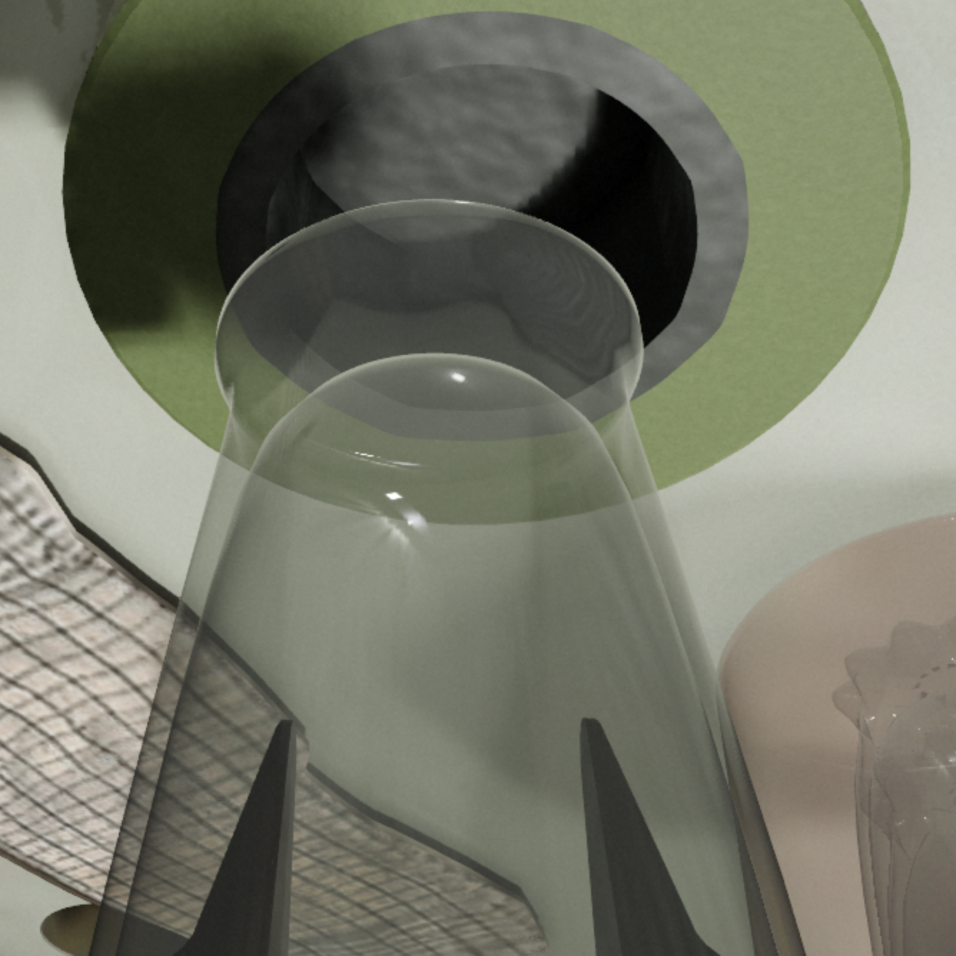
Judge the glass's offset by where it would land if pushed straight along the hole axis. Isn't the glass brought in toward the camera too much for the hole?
No
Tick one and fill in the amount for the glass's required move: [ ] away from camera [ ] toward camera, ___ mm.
Toward camera, 5.4 mm
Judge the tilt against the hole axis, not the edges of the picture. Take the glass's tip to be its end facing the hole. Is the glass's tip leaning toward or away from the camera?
It's leaning toward the camera.
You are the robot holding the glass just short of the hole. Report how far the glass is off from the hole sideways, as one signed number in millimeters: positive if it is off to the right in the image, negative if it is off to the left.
-7.4 mm
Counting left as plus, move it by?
-7.4 mm
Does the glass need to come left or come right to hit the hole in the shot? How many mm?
Right, 7.4 mm
